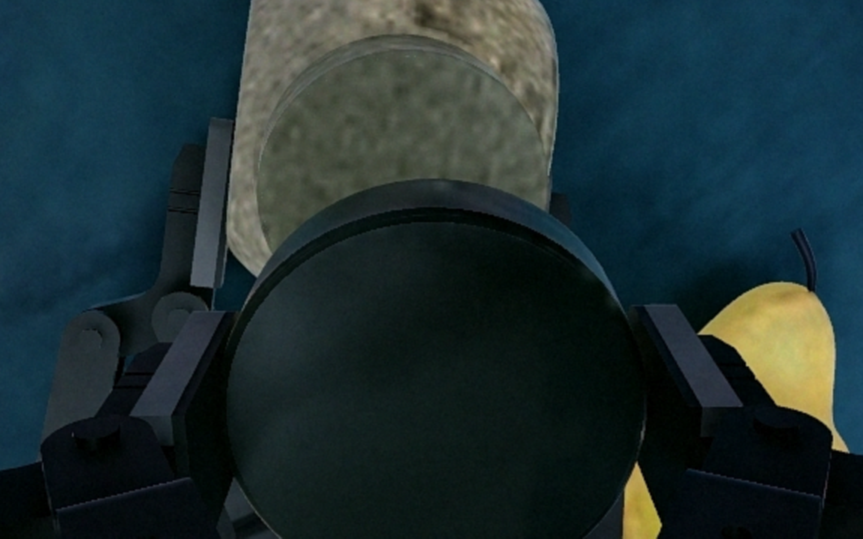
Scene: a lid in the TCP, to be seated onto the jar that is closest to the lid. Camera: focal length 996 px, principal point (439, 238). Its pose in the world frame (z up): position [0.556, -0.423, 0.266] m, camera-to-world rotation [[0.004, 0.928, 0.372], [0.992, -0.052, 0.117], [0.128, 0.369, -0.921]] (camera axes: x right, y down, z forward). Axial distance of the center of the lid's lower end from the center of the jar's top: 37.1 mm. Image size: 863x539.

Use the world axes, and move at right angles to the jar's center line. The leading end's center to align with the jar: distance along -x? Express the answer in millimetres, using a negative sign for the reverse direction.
14.6

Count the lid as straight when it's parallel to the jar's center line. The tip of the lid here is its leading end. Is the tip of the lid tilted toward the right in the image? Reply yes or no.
yes

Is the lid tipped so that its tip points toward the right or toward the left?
Its tip points toward the right.

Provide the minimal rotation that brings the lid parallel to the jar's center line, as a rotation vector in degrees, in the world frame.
[-7, 4, 0]

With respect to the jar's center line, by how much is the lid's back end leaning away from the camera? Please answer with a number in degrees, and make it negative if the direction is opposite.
-5

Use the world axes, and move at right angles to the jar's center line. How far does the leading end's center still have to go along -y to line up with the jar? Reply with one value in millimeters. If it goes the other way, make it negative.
0.5

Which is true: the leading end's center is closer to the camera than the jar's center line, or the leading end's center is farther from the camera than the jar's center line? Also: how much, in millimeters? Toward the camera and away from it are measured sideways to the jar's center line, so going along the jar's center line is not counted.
farther, 14.3 mm

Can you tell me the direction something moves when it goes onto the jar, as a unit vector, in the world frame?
[0.00, 0.00, -1.00]

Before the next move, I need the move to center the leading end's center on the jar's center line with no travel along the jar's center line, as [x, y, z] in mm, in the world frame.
[-14.6, -0.5, 0.0]
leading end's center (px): (432, 363)
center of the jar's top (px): (405, 197)
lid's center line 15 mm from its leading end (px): (432, 409)
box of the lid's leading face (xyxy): [239, 177, 625, 528]
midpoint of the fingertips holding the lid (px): (435, 370)
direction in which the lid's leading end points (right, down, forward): [-0.01, -0.31, 0.95]
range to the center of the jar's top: 18.5 cm
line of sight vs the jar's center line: 20°
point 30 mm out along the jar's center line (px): (423, 260)
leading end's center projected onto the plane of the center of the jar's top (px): (409, 269)
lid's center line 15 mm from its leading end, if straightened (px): (445, 414)
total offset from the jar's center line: 14.6 mm
